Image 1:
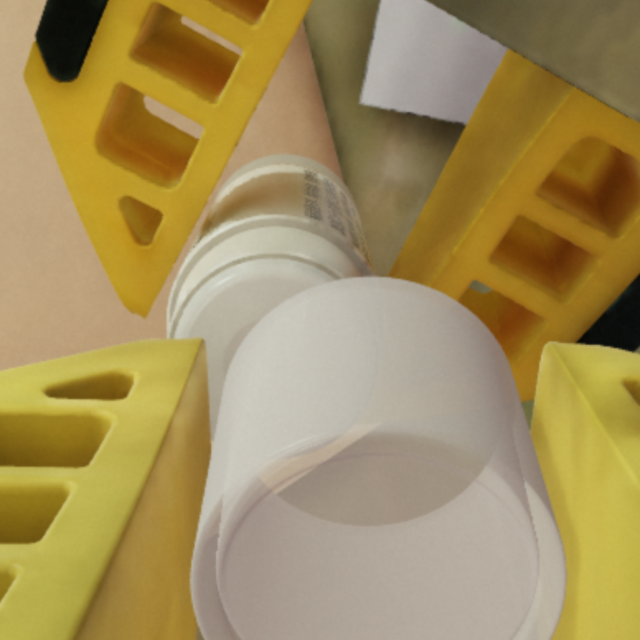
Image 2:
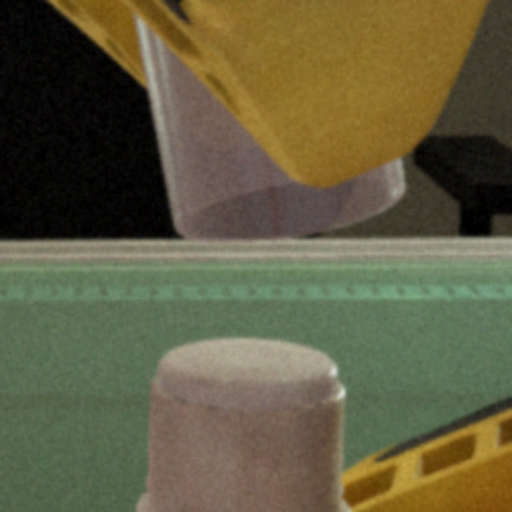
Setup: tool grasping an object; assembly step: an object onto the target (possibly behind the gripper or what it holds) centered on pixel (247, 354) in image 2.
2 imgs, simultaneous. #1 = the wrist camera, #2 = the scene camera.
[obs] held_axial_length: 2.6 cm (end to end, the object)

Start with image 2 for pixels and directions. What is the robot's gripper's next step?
Swing the object's tail end 10.6° right and 3.9° away from the camera, pivoting on its leading end. Shift the object 4.3 mm left and 8.3 mm away from the camera. Then guide it straight on.
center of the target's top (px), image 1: [270, 366]
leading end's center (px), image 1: [369, 410]
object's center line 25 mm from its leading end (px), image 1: [378, 582]
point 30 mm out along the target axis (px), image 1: [254, 467]
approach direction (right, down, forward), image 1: [0.00, -0.26, 0.97]
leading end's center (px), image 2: [289, 209]
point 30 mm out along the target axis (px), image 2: [252, 95]
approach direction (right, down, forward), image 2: [0.00, 0.97, 0.24]
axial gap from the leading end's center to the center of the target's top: 18.6 mm
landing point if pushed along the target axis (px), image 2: [285, 373]
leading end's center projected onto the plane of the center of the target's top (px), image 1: [363, 356]
